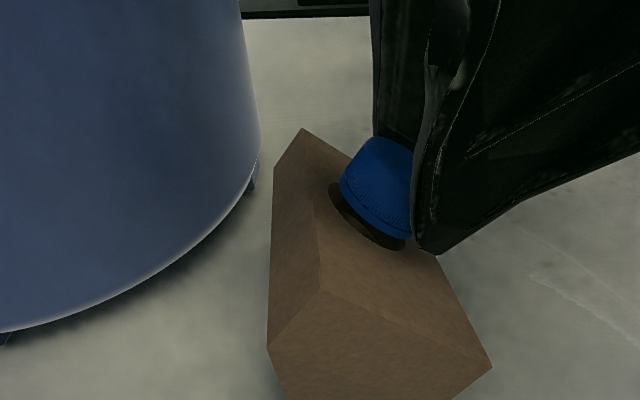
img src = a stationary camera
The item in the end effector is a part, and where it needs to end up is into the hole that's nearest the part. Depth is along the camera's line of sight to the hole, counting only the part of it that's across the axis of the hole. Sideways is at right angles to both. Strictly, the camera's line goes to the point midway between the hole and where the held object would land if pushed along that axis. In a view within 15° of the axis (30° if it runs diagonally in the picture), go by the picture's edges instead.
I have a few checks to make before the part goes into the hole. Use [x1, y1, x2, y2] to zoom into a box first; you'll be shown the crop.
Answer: [300, 160, 440, 300]
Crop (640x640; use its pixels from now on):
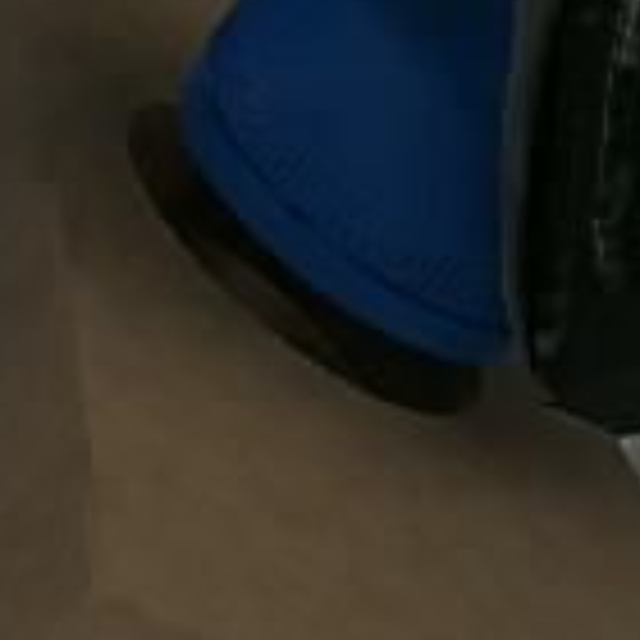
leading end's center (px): (359, 202)
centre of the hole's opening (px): (307, 251)
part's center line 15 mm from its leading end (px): (499, 31)
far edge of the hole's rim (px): (352, 200)
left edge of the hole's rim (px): (139, 107)
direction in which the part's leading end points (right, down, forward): [-0.52, 0.72, 0.46]
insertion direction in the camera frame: [-0.57, 0.73, 0.38]
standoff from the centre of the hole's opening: 4.9 mm
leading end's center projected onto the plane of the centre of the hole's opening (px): (314, 254)
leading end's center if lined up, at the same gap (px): (353, 198)
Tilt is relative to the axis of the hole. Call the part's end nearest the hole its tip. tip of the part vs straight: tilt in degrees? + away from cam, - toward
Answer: +5°
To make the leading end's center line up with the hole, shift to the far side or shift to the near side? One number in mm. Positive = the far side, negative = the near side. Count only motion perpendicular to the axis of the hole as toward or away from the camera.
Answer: -0.3
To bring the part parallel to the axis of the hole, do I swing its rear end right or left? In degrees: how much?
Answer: right, 1°
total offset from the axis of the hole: 0.6 mm
